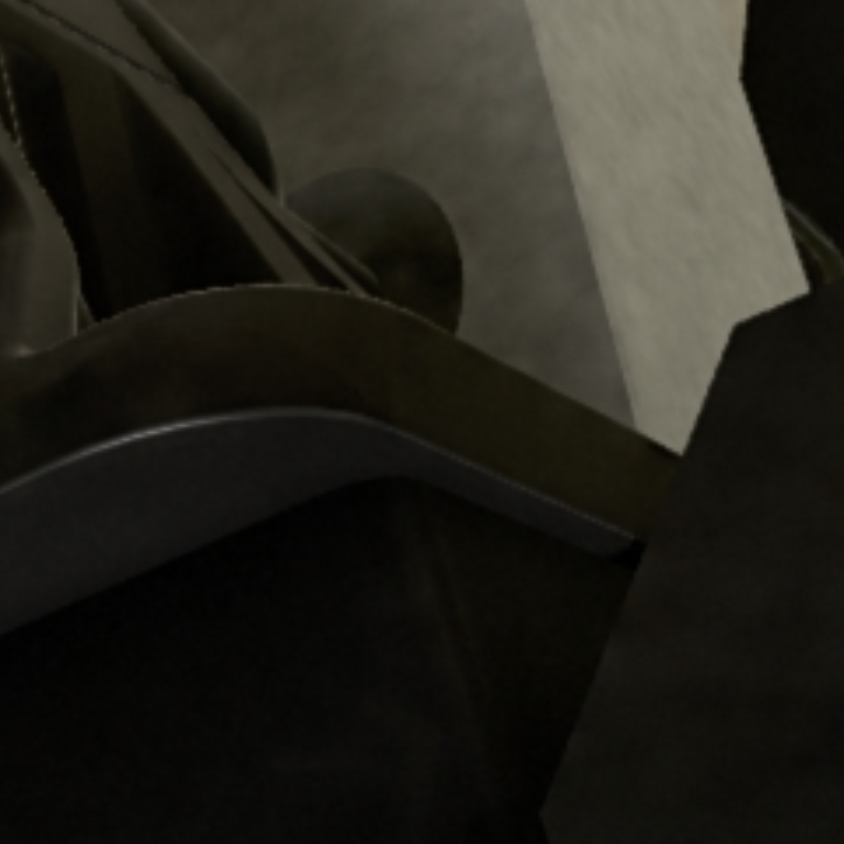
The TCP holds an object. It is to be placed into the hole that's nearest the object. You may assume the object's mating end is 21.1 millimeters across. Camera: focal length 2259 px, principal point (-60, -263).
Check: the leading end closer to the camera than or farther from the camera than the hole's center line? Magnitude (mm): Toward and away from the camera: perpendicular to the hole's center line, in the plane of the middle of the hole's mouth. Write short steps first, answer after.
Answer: Leading end at (344, 306), hole at (337, 305)
Gap along the axis ≈ 17.8 mm
Pushed straight in, it lands at (460, 374)
Its miss has a component of 141.6 px closer to the camera
Scale that way ≈ 9.16 px/mm
Offset = 141.6 / 9.16 = 15.5 mm
Final answer: closer, 15.5 mm
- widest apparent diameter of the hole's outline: 292 px
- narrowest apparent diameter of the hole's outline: 230 px
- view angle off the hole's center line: 40°
